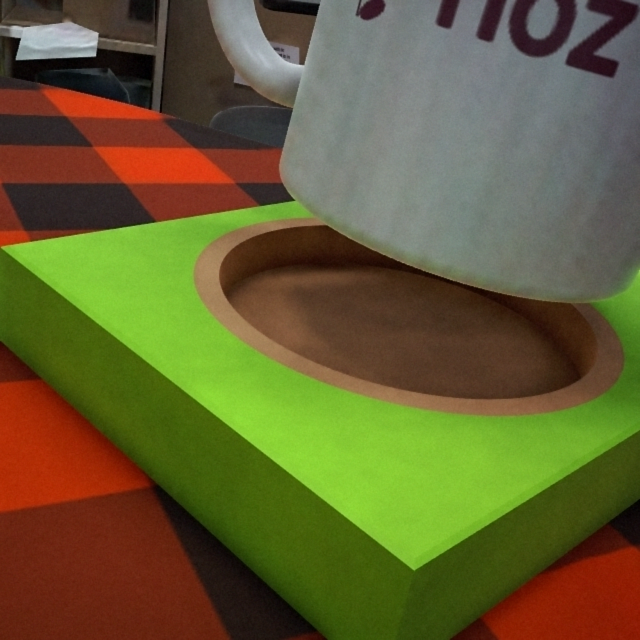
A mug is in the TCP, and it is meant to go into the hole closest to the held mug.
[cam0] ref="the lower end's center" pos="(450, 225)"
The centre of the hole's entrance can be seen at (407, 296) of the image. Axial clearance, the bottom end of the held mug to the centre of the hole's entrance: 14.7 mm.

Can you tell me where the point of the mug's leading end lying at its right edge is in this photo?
(624, 280)

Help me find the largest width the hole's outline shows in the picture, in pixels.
386

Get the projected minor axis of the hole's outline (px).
154

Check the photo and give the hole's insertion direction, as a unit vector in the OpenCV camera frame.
[-0.16, 0.89, 0.44]

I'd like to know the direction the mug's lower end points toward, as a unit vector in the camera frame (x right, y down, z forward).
[-0.26, 0.88, 0.40]

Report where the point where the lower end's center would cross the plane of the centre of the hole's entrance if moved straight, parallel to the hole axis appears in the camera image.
(436, 283)

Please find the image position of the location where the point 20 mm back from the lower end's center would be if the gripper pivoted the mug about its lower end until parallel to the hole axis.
(471, 140)

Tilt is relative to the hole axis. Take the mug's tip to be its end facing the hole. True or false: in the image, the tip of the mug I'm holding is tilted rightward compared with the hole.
False

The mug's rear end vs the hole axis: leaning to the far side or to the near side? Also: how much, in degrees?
3° to the far side

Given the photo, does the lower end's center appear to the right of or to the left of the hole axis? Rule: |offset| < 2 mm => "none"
right

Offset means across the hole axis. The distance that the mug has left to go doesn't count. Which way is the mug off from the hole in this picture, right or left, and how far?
Right, 5.9 mm

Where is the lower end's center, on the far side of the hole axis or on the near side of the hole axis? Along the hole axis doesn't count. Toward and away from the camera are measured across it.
far side

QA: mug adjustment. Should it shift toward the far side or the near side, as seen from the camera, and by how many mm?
Near side, 11.7 mm
